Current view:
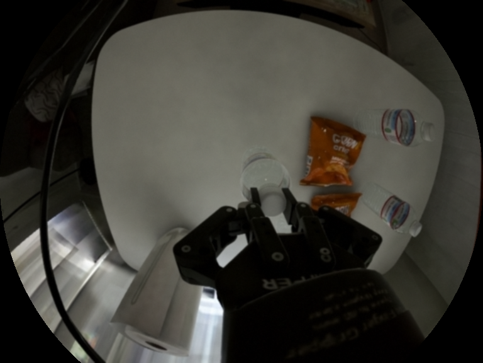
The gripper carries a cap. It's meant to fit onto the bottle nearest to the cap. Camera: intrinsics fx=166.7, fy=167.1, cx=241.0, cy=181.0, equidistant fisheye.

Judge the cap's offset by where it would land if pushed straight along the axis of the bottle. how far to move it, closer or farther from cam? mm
farther, 2.0 mm
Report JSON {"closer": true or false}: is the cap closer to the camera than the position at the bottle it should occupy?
{"closer": true}
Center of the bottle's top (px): (269, 197)
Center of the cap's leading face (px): (269, 197)
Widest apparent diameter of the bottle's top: 28 px
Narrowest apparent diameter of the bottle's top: 25 px
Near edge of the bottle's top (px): (265, 184)
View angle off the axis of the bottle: 26°
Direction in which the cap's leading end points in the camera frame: [0.00, -0.36, 0.93]
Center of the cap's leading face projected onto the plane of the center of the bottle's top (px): (269, 195)
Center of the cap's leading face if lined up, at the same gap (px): (270, 199)
